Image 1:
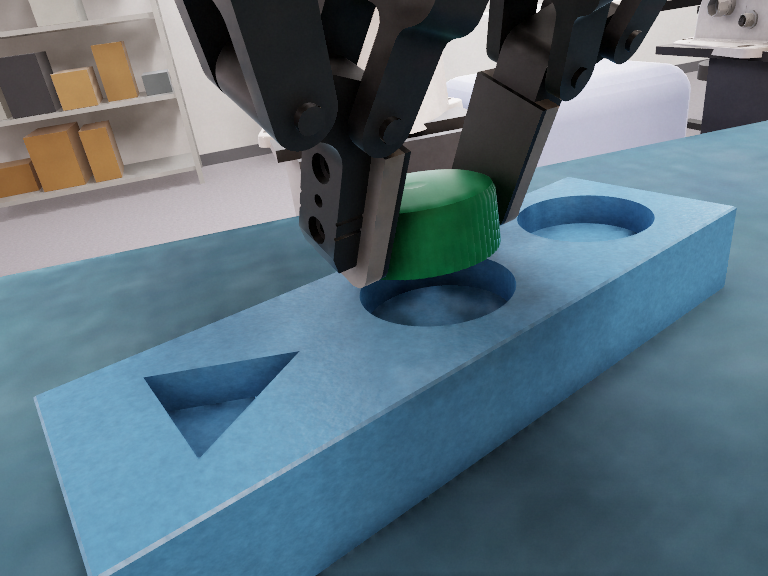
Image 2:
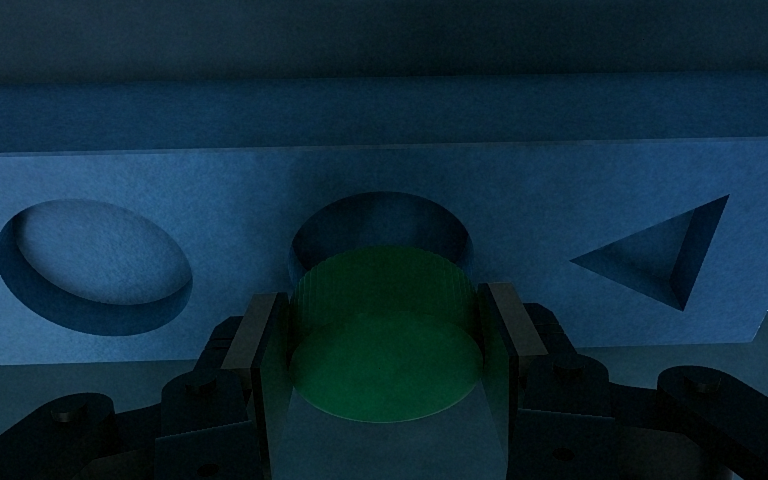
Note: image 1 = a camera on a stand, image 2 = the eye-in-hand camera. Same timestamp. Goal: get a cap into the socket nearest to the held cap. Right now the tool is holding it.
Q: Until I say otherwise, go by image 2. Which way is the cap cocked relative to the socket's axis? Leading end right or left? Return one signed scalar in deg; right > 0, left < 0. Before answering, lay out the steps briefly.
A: Leading end at (383,310)
10 mm back along its center line: (385,346)
If it were straight, that would be at (385,344)
The difference has a component of 0.4 px left
At about 4.7 px/mm, that's 0.4 / 4.7 = 0.1 mm
Its back end leans asin(0.1 / 10) = 1° that way, so its leading end points right
Final answer: +1
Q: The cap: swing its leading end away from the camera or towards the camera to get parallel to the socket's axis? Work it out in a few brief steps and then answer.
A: If it were straight, the cap would be seen about 47° from end-on
It's seen about 51° from end-on
Its back end leans 51 - 47 = 4° away from the camera, so its leading end points towards the camera
Final answer: Away
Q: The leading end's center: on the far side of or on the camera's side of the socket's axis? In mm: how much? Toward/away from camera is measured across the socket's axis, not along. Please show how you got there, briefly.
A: Image 2: leading end at (383,310), socket at (381,265)
Image 1: leading end at (422,249), socket at (436,286)
Let g be the gap along the axis, d the offset away from image 2's camera, and s the offset to the right in image 2
s ≈ -0.1 mm
In image 2 it looks 9.9 mm out along the axis: 0.68 g + 0.73 d = 9.9
In image 1 it looks -2.8 mm across the axis (right is positive): -0.66 d - 0.75 s = -2.8
Solving: g = 9.9 mm, d = 4.4 mm
Final answer: 4.4 mm to the far side
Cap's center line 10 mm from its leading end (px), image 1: (417,214)
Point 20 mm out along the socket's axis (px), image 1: (430,217)
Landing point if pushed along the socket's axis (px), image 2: (382,279)
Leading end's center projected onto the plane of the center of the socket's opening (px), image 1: (426,281)
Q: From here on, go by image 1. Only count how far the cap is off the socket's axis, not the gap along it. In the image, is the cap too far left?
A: Yes
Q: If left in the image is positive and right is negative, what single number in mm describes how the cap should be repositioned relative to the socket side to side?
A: -2.7 mm
